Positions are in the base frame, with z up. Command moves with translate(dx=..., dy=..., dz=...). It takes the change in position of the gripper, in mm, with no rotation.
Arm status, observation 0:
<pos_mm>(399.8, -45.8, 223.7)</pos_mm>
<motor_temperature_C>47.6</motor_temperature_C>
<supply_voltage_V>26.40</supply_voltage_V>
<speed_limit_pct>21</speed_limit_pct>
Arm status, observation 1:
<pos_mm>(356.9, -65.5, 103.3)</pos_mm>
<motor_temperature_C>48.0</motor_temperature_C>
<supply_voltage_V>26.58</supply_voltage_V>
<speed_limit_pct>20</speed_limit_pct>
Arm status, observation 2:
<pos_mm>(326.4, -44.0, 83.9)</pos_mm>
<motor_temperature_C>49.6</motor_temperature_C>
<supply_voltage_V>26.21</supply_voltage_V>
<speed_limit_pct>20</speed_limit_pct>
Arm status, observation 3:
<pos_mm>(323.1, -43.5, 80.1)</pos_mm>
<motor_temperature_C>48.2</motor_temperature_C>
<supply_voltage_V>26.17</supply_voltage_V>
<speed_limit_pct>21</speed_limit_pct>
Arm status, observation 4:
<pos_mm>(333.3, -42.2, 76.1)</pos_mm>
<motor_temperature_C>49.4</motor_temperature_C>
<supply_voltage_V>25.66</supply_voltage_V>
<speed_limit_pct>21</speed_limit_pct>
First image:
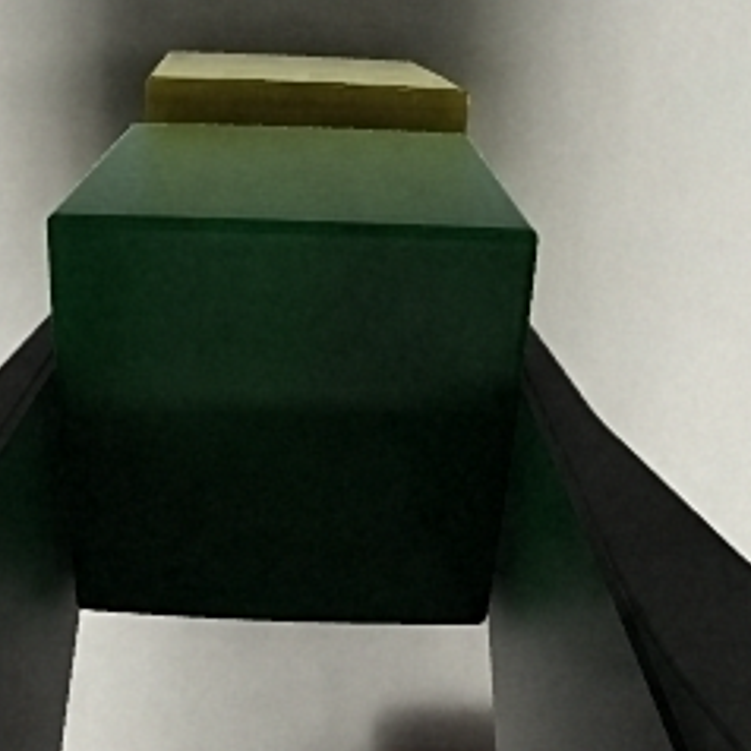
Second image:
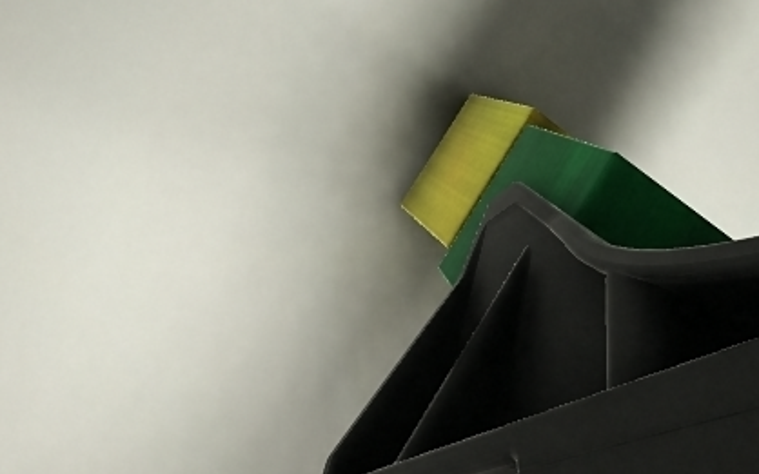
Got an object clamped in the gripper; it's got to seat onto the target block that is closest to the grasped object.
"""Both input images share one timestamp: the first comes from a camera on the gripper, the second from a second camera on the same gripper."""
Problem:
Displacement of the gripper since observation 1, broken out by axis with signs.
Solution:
(-23.6, 23.3, -27.2)
